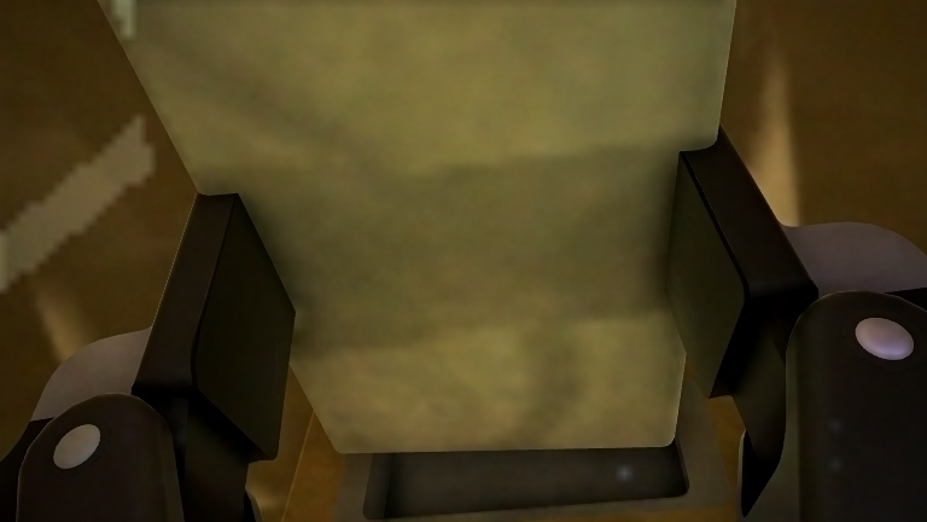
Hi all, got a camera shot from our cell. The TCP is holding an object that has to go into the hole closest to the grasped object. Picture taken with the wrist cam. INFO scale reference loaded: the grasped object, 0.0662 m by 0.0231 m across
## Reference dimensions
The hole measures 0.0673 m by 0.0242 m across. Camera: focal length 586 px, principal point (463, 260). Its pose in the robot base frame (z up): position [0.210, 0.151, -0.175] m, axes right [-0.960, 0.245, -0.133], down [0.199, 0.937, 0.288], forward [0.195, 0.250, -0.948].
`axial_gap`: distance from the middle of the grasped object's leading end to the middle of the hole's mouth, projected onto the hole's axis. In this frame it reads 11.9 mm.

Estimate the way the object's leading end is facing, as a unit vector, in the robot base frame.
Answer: [0.13, 0.90, -0.41]

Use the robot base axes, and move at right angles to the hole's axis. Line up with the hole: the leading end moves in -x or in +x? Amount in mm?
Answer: -x, 0.5 mm

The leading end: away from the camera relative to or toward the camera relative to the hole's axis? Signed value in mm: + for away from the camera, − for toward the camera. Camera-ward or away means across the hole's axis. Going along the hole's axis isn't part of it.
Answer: 4.2

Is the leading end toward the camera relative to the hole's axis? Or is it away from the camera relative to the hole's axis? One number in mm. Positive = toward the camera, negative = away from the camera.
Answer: -4.2

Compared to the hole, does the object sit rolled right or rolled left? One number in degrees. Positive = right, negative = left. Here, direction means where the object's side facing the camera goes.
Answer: 0

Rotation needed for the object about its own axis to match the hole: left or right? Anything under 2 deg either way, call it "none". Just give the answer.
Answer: none

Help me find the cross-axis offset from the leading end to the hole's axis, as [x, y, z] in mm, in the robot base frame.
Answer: [-0.5, 1.8, 3.9]

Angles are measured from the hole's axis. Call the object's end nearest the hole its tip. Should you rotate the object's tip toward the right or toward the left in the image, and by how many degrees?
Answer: Toward the right, 7°

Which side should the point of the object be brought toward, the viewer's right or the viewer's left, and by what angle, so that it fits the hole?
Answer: The viewer's right, 7°

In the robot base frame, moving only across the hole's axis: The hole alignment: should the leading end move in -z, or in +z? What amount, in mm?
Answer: +z, 3.9 mm

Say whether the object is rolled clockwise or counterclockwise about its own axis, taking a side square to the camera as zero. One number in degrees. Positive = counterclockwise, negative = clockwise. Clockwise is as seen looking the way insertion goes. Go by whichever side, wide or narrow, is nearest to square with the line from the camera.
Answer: -10

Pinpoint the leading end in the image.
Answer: (498, 405)

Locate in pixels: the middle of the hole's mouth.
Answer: (515, 453)

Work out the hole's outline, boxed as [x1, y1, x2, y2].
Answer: [360, 388, 692, 521]

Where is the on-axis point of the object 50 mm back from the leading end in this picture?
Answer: (462, 210)

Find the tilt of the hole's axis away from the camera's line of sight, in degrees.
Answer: 32 deg

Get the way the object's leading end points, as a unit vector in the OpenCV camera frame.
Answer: [0.15, 0.75, 0.64]

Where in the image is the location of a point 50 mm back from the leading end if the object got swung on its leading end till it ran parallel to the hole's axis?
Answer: (420, 220)

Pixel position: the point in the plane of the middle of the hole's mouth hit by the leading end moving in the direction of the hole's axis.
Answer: (511, 436)
